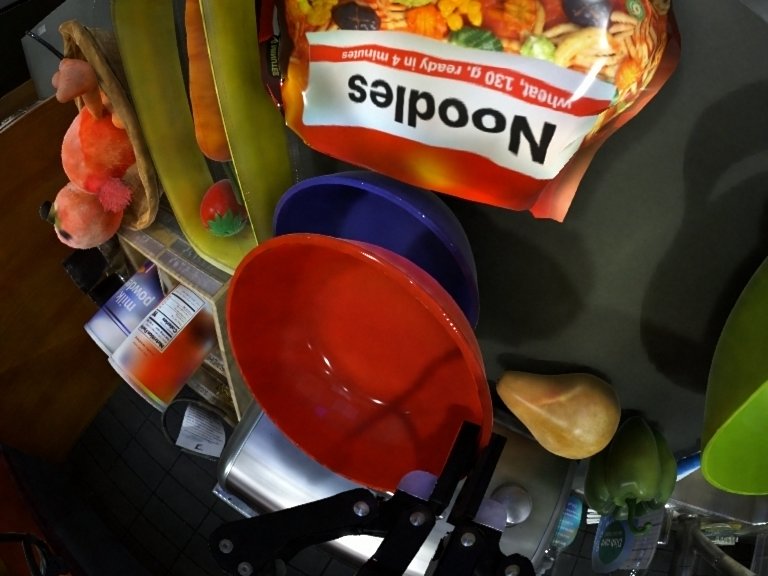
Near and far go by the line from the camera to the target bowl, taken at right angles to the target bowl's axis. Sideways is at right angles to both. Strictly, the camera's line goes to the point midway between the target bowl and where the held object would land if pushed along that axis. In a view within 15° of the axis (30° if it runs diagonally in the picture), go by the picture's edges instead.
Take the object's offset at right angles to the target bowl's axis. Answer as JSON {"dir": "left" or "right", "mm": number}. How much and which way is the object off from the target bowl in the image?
{"dir": "right", "mm": 26.5}
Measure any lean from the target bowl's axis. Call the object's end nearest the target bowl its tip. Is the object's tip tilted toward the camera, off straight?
No.
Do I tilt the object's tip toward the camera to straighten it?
Yes.
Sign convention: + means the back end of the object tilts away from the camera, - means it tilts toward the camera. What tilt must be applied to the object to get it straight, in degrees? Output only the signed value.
+19
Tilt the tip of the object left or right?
Left
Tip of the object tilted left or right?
Right
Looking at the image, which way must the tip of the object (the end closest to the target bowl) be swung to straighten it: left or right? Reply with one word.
left
